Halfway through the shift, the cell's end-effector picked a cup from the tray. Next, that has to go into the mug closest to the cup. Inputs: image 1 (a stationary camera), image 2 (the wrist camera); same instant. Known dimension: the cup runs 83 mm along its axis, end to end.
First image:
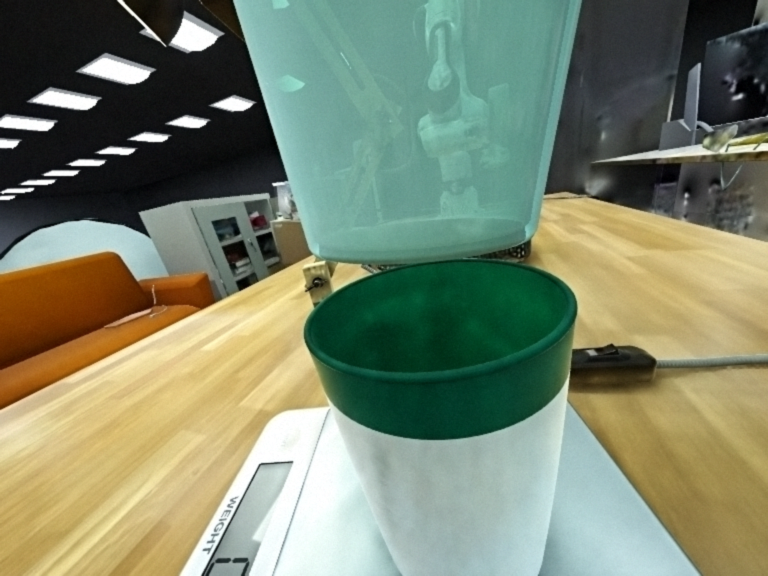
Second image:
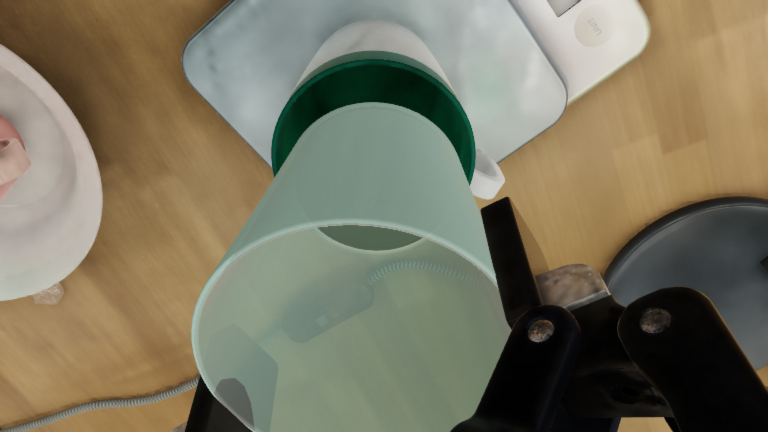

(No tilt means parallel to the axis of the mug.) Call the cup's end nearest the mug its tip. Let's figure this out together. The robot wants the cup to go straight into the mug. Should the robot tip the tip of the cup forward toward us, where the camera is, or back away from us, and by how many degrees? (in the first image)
Back away from us, 2 degrees.
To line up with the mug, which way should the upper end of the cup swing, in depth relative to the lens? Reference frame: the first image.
Toward the lens
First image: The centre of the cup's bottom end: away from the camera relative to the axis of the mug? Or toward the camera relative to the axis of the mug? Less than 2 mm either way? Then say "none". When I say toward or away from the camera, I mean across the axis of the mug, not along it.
none
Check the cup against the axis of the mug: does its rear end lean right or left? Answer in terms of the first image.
Right
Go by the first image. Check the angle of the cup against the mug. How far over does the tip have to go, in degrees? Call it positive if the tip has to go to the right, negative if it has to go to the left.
+5°
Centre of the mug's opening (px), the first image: (426, 294)
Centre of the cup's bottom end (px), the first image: (416, 240)
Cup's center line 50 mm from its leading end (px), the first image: (403, 16)
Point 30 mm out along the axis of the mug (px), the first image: (411, 191)
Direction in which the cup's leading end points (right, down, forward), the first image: [0.10, 0.94, 0.32]
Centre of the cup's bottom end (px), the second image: (374, 181)
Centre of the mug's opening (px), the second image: (373, 162)
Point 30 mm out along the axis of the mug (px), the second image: (373, 199)
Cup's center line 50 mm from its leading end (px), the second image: (366, 272)
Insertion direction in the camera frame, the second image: [-0.01, -0.47, 0.88]
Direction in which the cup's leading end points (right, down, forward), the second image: [0.03, -0.54, 0.84]
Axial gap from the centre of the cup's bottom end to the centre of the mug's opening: 17 mm
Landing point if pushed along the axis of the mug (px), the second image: (375, 161)
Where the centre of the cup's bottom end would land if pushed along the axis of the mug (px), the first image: (424, 294)
